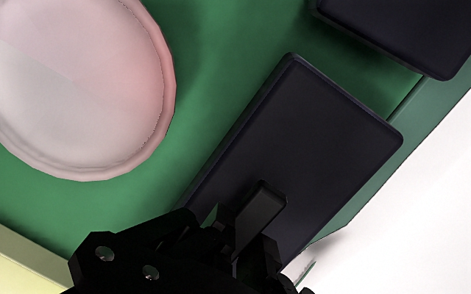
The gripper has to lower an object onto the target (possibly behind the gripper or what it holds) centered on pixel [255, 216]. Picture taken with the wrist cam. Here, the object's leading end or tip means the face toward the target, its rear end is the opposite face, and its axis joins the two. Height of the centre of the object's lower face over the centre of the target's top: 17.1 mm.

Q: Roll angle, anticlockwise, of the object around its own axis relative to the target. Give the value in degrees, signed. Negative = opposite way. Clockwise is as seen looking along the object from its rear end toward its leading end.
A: -1

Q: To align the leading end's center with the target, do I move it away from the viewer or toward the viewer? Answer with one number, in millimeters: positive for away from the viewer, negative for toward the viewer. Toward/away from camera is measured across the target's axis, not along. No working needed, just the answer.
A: 4

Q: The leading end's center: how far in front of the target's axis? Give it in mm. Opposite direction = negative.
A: 4

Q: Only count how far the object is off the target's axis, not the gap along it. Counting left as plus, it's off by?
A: 8 mm

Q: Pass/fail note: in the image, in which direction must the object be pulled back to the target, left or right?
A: Right

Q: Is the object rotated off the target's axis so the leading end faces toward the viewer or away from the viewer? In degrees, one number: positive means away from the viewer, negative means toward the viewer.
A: -3

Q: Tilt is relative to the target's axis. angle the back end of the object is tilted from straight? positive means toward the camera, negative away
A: -3°
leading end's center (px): x=236, y=227
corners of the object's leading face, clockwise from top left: x=260, y=175, x=288, y=194, x=215, y=272, x=190, y=257
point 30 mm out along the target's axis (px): x=253, y=256
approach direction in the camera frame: [0.07, -0.35, 0.93]
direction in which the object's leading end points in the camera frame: [0.08, -0.40, 0.91]
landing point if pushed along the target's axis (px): x=238, y=207
